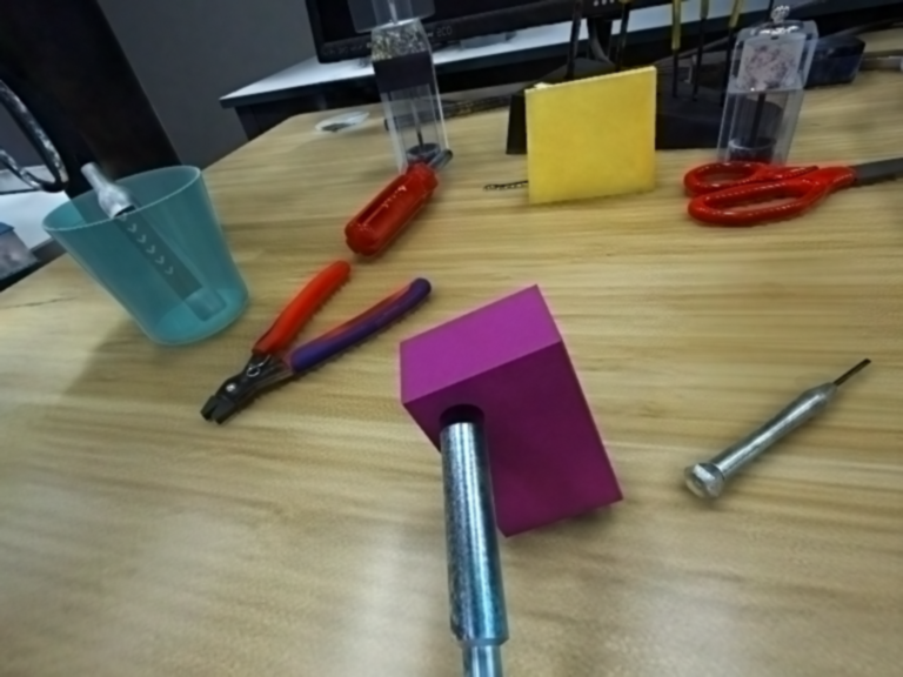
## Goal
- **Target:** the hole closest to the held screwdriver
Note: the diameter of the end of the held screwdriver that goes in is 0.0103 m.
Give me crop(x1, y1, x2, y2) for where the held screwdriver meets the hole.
crop(290, 360, 560, 630)
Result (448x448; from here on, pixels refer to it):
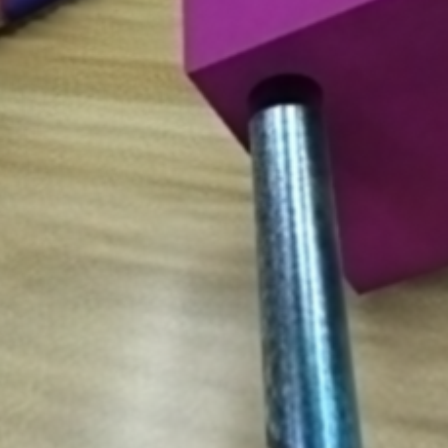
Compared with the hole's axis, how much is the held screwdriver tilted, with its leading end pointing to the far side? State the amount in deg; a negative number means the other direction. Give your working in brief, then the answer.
If it were straight, the held screwdriver would be seen about 50° from end-on
It's seen about 65° from end-on
Its rear end leans 65 - 50 = 15° to the far side, so its leading end points to the near side
Final answer: -15
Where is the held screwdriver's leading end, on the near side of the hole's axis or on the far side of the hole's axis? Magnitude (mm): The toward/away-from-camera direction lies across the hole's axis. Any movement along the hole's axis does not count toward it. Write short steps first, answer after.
Leading end at (286, 118), hole at (285, 100)
Gap along the axis ≈ 5.2 mm
Pushed straight in, it lands at (282, 90)
Its miss has a component of 10.2 px to the near side
Scale that way ≈ 4.73 px/mm
Offset = 10.2 / 4.73 = 2.2 mm
Final answer: 2.2 mm to the near side
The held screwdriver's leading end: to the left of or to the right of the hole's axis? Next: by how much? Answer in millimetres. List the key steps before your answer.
Leading end at (286, 118), hole at (285, 100)
Gap along the axis ≈ 5.2 mm
Pushed straight in, it lands at (282, 90)
Its miss has a component of 1.3 px left
Scale that way ≈ 7.01 px/mm
Offset = 1.3 / 7.01 = 0.2 mm
Final answer: 0.2 mm left
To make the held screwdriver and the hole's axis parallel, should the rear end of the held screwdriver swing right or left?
right
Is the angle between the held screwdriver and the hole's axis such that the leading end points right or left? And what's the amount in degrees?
4° right
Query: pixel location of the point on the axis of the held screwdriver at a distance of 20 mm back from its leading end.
(299, 270)
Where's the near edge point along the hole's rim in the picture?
(281, 73)
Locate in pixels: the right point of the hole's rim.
(323, 94)
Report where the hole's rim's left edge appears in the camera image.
(246, 106)
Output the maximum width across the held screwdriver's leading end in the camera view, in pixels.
76
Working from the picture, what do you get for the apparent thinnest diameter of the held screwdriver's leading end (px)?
32
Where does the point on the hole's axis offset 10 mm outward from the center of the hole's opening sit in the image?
(294, 156)
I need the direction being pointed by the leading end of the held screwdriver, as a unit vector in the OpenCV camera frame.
[-0.06, -0.80, 0.59]
